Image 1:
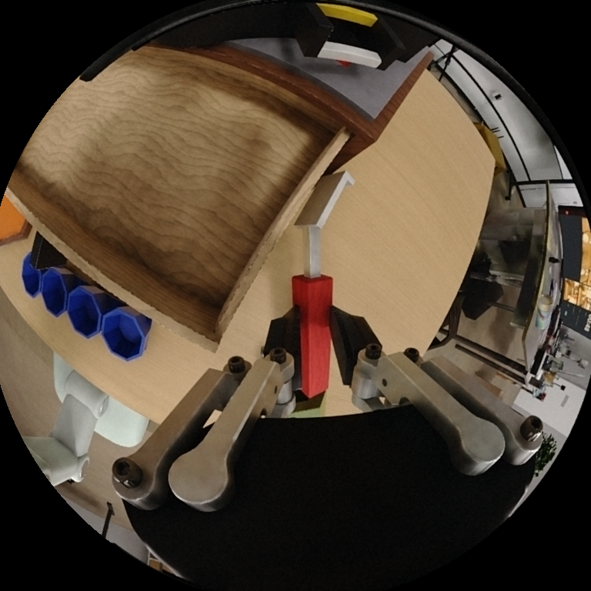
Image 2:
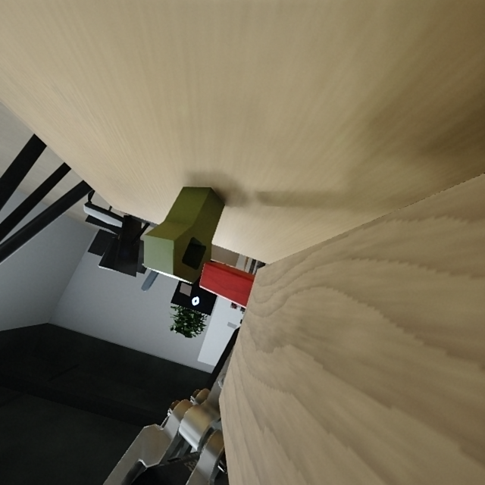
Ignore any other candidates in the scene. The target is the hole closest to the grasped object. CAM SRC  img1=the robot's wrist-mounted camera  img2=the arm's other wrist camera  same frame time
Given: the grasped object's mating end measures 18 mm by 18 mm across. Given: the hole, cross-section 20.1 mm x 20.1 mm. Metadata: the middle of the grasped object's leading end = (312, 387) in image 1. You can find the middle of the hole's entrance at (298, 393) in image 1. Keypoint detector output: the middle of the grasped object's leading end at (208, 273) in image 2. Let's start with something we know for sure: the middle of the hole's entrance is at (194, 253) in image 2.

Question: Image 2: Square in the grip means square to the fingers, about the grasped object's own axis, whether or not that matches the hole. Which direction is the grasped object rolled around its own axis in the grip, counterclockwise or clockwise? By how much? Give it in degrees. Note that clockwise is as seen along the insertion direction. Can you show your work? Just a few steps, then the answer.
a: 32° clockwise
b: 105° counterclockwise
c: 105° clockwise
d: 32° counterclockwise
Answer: Across its leading end, its midline runs from (205, 285) to (211, 261)
Square in the fingers, that would run from (202, 283) to (215, 263)
So it's rolled about 32° counterclockwise
Answer: d

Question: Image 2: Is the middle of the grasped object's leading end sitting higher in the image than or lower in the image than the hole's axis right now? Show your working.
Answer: Leading end at (208, 273), hole at (194, 253)
Gap along the axis ≈ 11.9 mm
Pushed straight in, it lands at (196, 270)
Its miss has a component of 15.3 px down in the image
Scale that way ≈ 1.34 px/mm
Offset = 15.3 / 1.34 = 11.4 mm
Answer: Lower

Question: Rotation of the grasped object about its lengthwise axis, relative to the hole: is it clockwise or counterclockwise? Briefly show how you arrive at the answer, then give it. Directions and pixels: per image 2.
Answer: Across its leading end, its midline runs from (205, 285) to (211, 261)
Matched to the hole, that would run from (203, 284) to (214, 262)
So it's rolled about 19° counterclockwise
Answer: Counterclockwise

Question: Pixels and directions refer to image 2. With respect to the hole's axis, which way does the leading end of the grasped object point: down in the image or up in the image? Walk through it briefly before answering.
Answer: Leading end at (208, 273)
30 mm back along its center line: (242, 287)
If it were straight, that would be at (244, 283)
The difference has a component of 4.4 px down in the image
At about 1.54 px/mm, that's 4.4 / 1.54 = 2.9 mm
Its tail end leans asin(2.9 / 30) = 6° that way, so its leading end points up in the image
Answer: Up

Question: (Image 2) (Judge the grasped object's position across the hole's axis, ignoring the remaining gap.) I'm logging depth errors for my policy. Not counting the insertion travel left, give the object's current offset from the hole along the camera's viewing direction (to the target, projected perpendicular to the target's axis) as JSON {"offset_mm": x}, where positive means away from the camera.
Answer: {"offset_mm": 6.8}

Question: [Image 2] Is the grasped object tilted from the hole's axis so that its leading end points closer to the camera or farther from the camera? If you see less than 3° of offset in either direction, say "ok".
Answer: ok

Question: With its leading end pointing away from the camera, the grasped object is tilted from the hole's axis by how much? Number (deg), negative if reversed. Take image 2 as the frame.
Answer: 2

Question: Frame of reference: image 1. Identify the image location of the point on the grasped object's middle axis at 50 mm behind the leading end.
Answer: (312, 327)

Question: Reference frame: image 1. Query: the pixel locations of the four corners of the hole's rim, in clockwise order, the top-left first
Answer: (283, 388), (307, 384), (314, 399), (287, 403)

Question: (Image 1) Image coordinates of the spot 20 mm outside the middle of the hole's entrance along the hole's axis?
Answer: (297, 373)

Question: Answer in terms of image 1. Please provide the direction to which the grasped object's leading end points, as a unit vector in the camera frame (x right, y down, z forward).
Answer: [0.04, 0.95, 0.32]

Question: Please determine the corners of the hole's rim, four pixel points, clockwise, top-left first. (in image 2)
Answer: (192, 235), (207, 246), (197, 270), (180, 262)

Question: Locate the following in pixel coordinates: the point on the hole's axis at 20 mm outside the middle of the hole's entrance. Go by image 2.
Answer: (216, 258)

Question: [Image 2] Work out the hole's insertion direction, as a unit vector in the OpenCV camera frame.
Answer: [-0.87, -0.15, 0.47]

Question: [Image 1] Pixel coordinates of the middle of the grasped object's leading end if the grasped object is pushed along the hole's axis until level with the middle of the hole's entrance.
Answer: (312, 399)

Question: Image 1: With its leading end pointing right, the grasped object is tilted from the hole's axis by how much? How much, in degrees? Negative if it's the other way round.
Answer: 0

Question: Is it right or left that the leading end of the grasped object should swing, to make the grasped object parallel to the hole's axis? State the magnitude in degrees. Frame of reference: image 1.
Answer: 0°
